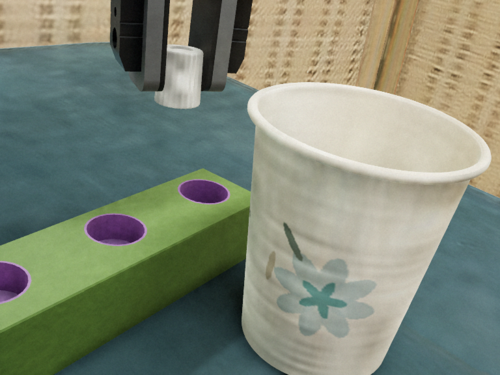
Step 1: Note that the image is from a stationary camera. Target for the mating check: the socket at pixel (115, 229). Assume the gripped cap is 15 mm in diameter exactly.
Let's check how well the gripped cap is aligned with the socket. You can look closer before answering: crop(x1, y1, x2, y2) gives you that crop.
crop(0, 0, 310, 310)
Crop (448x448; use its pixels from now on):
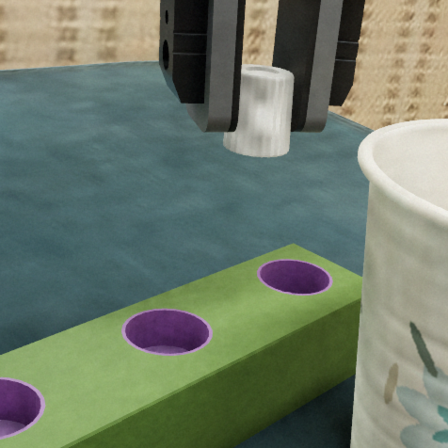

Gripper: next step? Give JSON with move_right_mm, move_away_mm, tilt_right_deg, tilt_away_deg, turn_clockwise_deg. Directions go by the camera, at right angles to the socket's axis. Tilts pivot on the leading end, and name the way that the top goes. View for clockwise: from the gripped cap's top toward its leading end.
{"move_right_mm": -16.9, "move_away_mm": -5.8, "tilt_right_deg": 1, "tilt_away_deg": -4, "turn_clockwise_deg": 0}

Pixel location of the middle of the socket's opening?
(167, 331)

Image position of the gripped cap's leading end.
(255, 148)

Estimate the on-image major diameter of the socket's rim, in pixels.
84 px

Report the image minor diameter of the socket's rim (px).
43 px

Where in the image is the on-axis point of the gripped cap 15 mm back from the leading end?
(261, 83)

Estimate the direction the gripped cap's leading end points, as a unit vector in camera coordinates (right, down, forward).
[-0.13, 0.91, 0.39]

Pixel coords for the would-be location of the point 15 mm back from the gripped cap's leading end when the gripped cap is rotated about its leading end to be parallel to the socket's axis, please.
(262, 84)

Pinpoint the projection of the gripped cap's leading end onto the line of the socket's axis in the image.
(179, 148)

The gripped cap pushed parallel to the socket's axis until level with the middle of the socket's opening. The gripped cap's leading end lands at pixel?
(236, 323)

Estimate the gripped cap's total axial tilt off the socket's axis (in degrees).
4°
